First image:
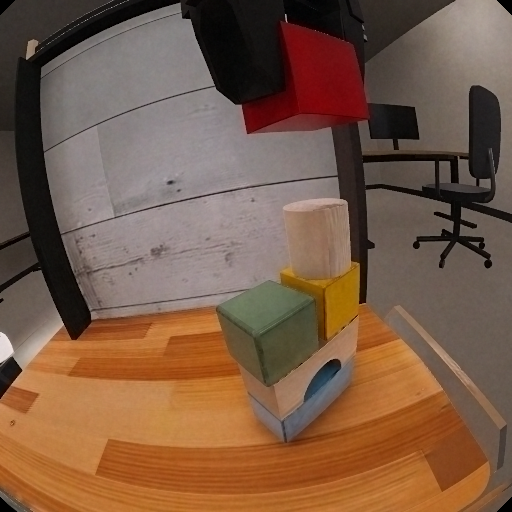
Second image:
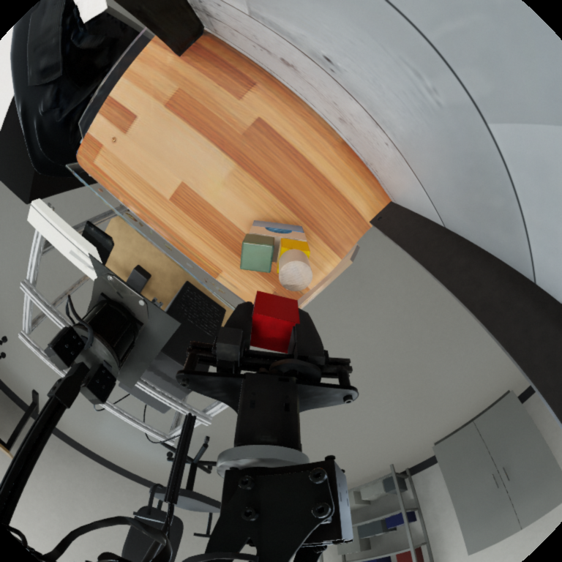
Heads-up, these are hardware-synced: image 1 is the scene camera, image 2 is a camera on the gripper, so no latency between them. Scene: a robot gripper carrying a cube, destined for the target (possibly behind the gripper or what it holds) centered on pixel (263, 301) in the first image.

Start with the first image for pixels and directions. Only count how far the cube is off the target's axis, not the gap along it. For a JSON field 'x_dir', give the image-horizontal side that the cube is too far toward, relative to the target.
right
